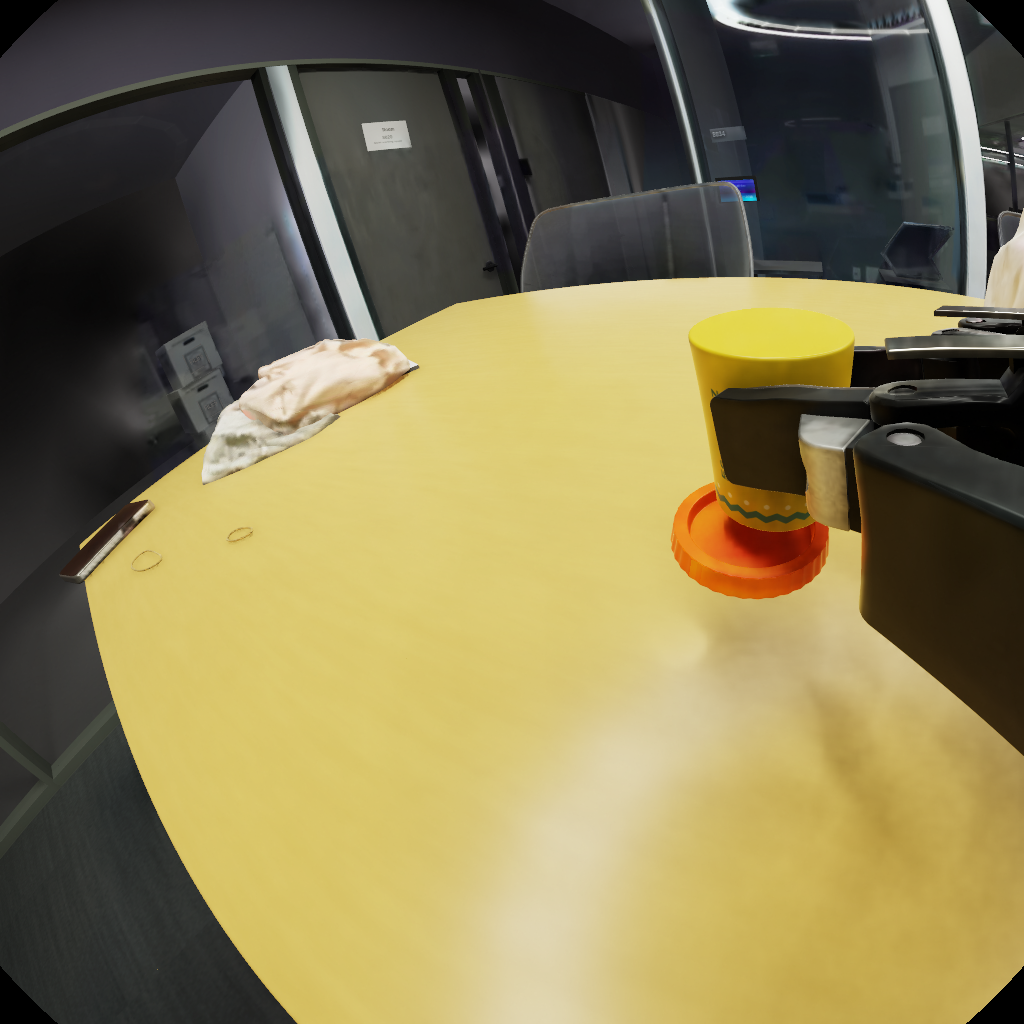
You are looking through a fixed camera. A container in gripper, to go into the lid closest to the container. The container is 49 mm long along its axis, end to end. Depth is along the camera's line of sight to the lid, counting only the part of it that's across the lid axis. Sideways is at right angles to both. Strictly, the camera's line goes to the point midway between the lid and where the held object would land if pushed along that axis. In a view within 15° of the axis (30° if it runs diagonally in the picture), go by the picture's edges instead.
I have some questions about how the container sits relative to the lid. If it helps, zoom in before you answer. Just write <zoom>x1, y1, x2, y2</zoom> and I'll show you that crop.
<zoom>580, 230, 1010, 660</zoom>
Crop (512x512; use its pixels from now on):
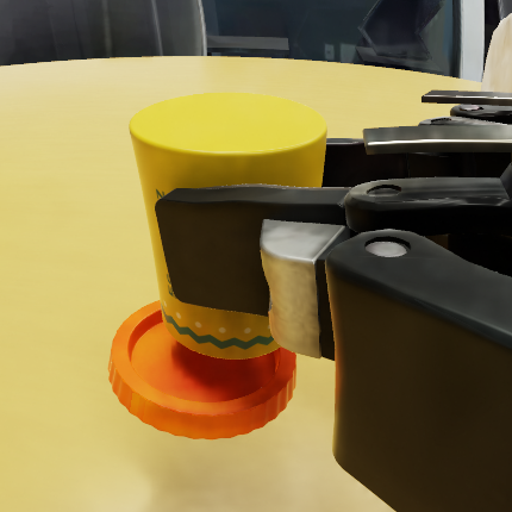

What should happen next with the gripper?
Shift the container 6 mm left and 4 mm toward the camera. Then guide it straight in.
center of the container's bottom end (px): (229, 314)
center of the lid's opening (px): (204, 346)
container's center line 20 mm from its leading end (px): (231, 241)
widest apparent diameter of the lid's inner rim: 152 px
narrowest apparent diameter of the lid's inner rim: 98 px
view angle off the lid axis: 52 deg
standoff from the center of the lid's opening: 8 mm
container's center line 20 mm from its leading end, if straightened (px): (233, 241)
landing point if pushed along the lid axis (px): (227, 339)
